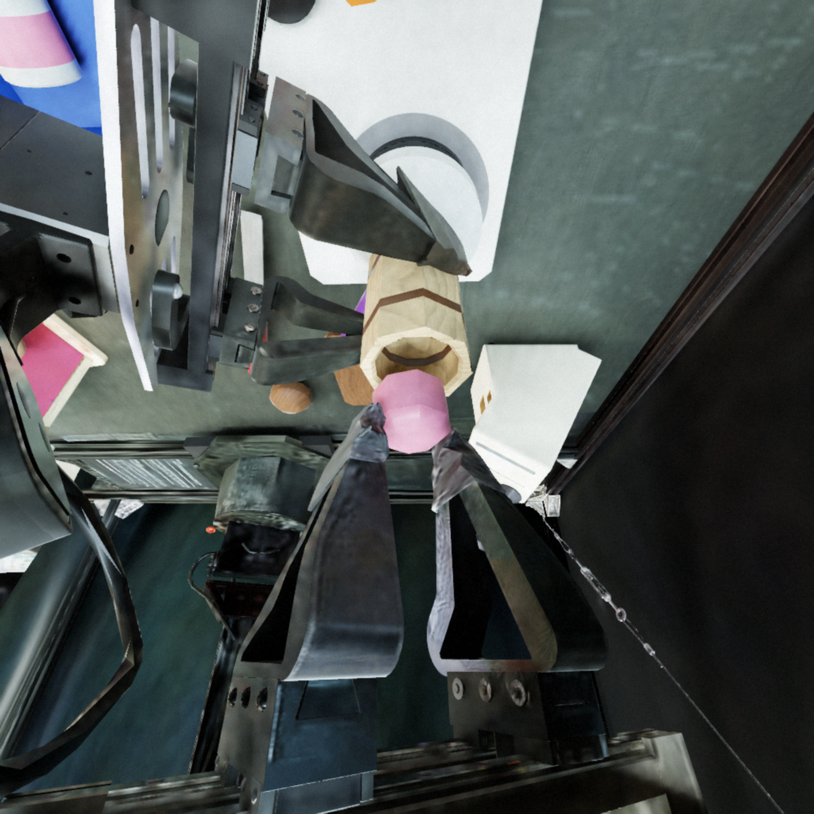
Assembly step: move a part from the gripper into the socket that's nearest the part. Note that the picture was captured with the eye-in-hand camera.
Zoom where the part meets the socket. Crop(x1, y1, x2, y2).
crop(290, 300, 500, 510)
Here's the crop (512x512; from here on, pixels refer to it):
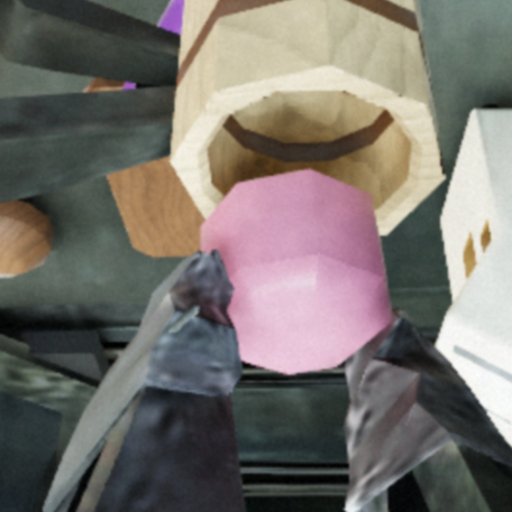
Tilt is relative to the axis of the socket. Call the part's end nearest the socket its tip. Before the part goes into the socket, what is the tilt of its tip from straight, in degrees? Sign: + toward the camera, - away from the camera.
-2.8°
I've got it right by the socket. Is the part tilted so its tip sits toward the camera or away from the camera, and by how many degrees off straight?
Tip away from the camera, 2.8°
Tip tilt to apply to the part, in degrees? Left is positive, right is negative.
-3.2°
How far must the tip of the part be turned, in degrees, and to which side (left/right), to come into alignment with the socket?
3.2 degrees, right
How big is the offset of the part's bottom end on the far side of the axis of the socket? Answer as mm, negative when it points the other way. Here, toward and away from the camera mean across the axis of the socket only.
3.4
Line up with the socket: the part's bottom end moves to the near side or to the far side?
Near side
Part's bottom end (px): (290, 211)
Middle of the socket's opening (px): (310, 170)
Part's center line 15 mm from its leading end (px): (296, 285)
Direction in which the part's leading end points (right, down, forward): [-0.06, -0.79, 0.62]
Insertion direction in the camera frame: [0.00, -0.82, 0.58]
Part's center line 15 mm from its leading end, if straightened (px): (291, 287)
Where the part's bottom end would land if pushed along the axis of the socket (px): (290, 183)
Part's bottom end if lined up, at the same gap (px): (311, 197)
